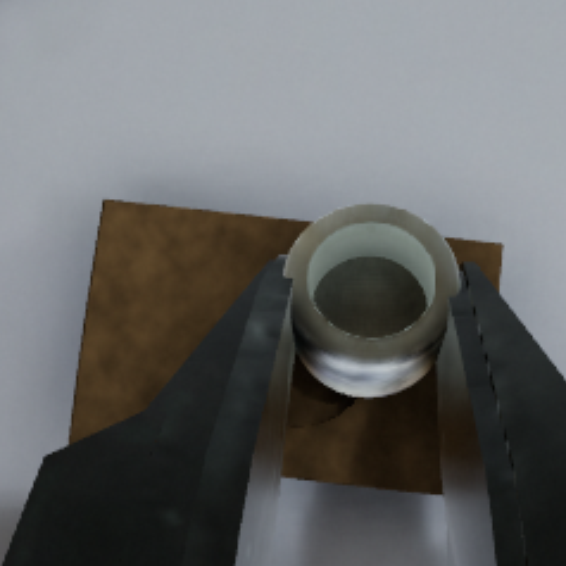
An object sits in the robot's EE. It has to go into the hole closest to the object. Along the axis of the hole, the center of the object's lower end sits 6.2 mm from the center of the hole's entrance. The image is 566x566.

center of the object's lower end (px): [368, 330]
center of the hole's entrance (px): [296, 349]
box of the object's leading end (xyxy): [293, 263, 442, 402]
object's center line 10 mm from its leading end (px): [371, 286]
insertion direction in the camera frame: [-0.01, 0.15, 0.99]
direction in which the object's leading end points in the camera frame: [-0.03, 0.44, 0.90]
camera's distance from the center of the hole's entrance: 9.1 cm
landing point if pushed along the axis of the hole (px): [367, 335]
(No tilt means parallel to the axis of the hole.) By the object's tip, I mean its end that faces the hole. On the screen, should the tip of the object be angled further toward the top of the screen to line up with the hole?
Yes
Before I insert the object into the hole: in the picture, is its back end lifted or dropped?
Lifted
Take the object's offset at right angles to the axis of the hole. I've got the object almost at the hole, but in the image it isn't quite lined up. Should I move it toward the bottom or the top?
bottom
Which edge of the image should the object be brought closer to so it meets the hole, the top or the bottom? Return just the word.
bottom
